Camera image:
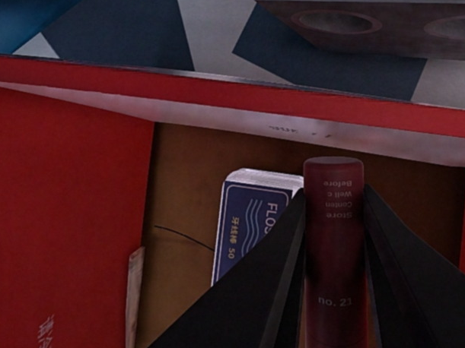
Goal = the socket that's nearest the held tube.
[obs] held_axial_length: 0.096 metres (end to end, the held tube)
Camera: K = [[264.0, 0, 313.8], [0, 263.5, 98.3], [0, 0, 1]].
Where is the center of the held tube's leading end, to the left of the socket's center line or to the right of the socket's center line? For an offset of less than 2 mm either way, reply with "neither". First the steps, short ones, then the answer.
Leading end at (333, 159), socket at (335, 23)
Gap along the axis ≈ 51.1 mm
Pushed straight in, it lands at (347, 24)
Its miss has a component of 12.0 px to the right
Scale that way ≈ 2.68 px/mm
Offset = 12.0 / 2.68 = 4.5 mm
=> right

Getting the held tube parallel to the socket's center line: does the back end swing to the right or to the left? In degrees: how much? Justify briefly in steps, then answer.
Leading end at (333, 159)
50 mm back along its center line: (335, 298)
If it were straight, that would be at (318, 287)
The difference has a component of 17.0 px to the right
At about 2.69 px/mm, that's 17.0 / 2.69 = 6.3 mm
Its back end leans asin(6.3 / 50) = 7° that way, so its leading end points to the left
=> 7 degrees left

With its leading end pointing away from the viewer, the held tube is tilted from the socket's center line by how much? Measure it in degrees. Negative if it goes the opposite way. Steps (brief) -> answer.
If it were straight, the held tube would be seen about 104° from end-on
It's seen about 99° from end-on
Its back end leans 104 - 99 = 5° toward the viewer, so its leading end points away from the viewer
=> 5
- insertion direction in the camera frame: [0.11, -0.99, -0.03]
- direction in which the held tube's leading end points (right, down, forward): [-0.01, -1.00, 0.07]
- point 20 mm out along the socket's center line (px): (330, 76)
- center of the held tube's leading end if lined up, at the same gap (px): (321, 158)
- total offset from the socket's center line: 4.5 mm
